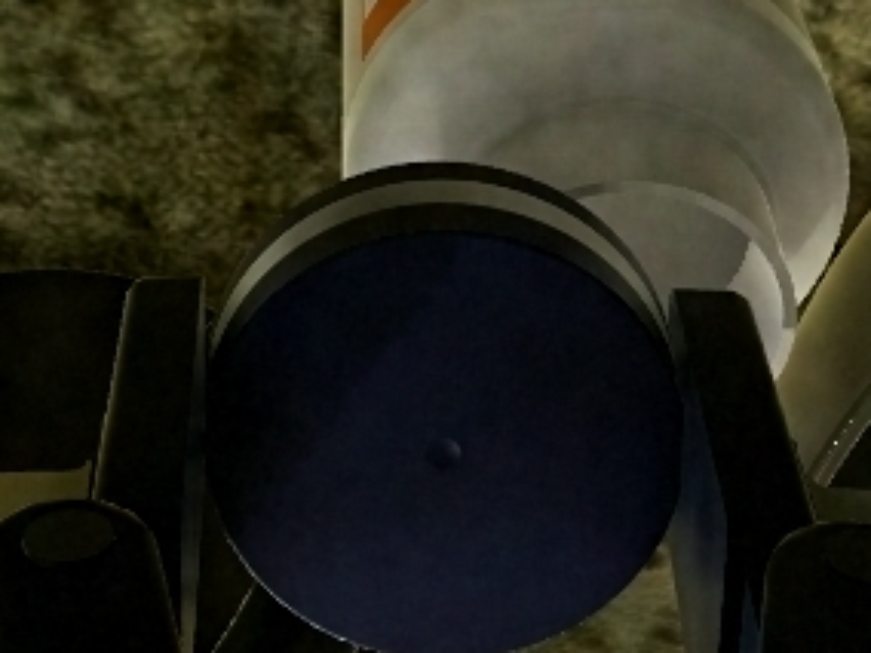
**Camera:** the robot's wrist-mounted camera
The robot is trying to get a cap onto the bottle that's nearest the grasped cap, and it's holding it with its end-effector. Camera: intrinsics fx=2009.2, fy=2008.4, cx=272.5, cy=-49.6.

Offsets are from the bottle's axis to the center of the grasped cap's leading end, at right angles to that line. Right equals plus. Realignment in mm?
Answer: 16.3 mm

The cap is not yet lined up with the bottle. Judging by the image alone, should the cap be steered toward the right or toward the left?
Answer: Toward the right

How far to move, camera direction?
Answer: 3.4 mm away from the camera.

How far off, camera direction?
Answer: 3.4 mm too close to the camera.

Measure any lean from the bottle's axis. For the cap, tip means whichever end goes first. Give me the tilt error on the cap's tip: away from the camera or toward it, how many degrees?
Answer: Away from the camera, 12°

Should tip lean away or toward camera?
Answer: toward
